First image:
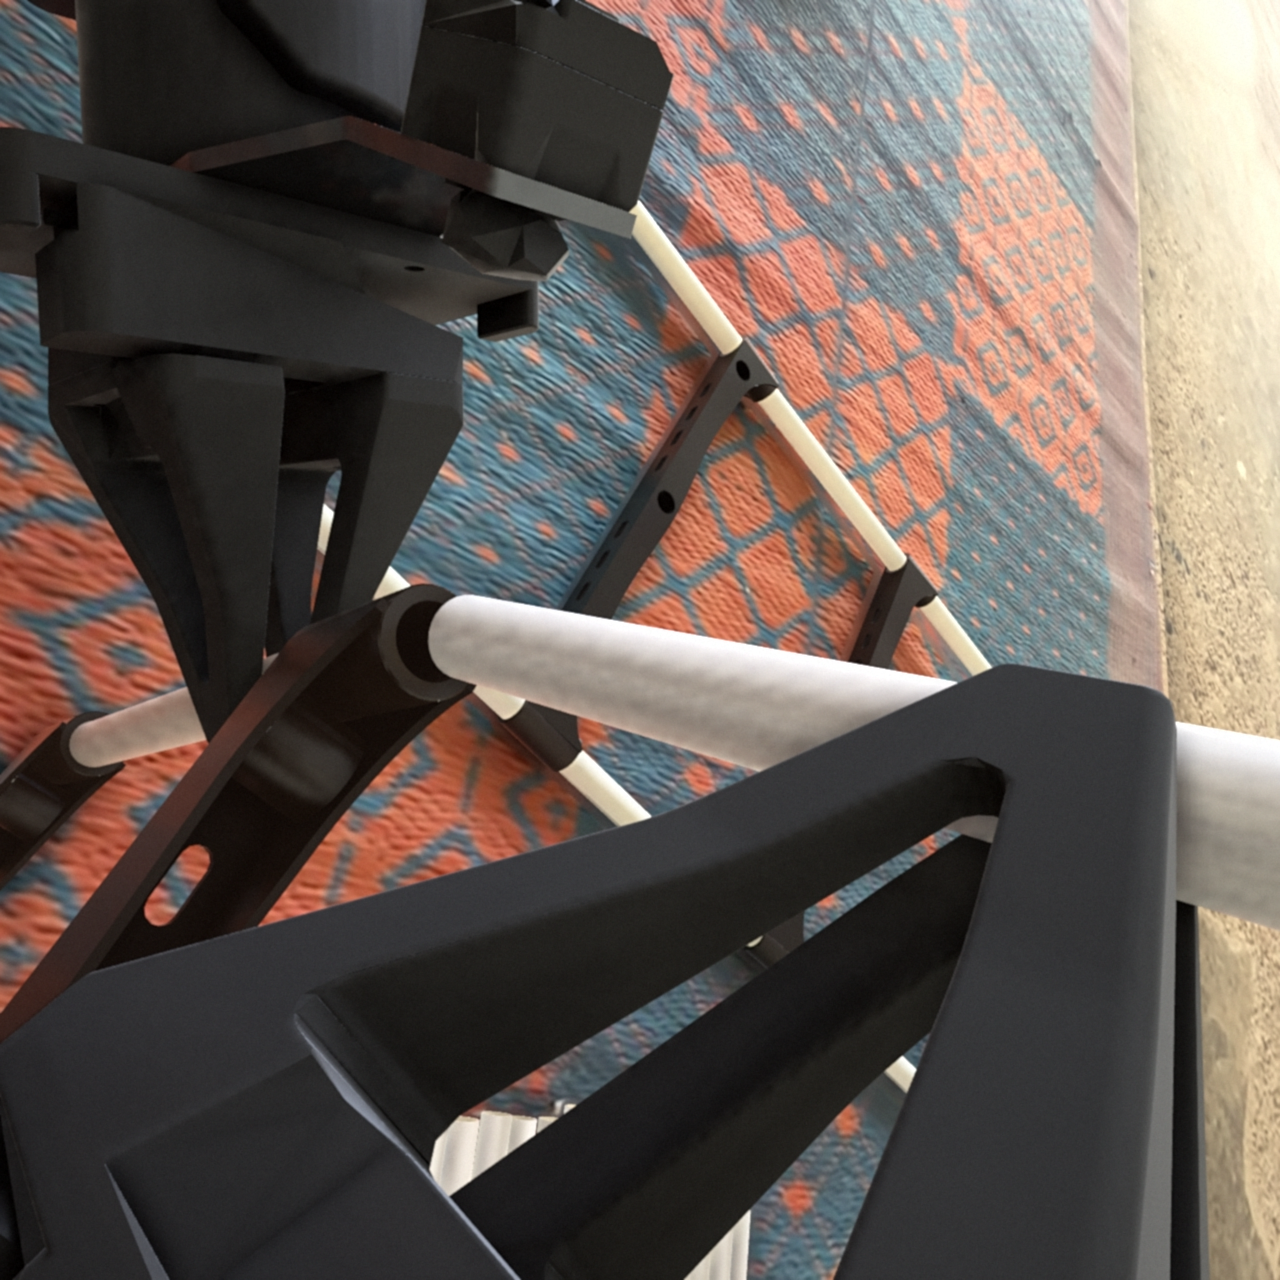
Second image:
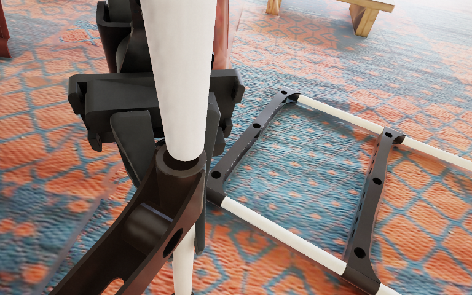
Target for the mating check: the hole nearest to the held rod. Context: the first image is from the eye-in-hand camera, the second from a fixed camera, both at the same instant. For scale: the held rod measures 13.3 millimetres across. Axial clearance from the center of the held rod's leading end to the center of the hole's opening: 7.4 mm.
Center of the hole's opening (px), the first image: [432, 641]
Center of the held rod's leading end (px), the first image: [466, 637]
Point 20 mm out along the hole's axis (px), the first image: [505, 618]
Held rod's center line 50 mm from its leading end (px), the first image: [685, 690]
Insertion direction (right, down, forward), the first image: [-0.69, 0.17, 0.70]
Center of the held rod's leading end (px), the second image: [185, 144]
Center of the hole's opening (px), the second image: [181, 156]
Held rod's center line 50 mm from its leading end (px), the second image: [180, 31]
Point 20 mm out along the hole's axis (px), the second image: [181, 116]
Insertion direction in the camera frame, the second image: [-0.14, 0.69, 0.71]
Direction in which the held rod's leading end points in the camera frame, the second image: [-0.14, 0.44, 0.89]
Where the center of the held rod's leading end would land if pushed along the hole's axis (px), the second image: [185, 157]
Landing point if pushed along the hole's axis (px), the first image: [440, 644]
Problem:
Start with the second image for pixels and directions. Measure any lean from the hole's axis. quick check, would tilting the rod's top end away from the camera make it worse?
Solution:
no
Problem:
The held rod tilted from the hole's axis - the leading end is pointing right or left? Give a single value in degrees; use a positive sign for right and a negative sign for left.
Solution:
2
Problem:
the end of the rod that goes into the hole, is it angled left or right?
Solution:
right
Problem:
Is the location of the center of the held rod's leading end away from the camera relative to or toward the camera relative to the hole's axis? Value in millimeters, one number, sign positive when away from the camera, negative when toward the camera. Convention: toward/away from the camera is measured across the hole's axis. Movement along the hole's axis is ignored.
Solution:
0
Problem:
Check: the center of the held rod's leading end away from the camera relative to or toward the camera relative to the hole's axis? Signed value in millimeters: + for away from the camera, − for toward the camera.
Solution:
0
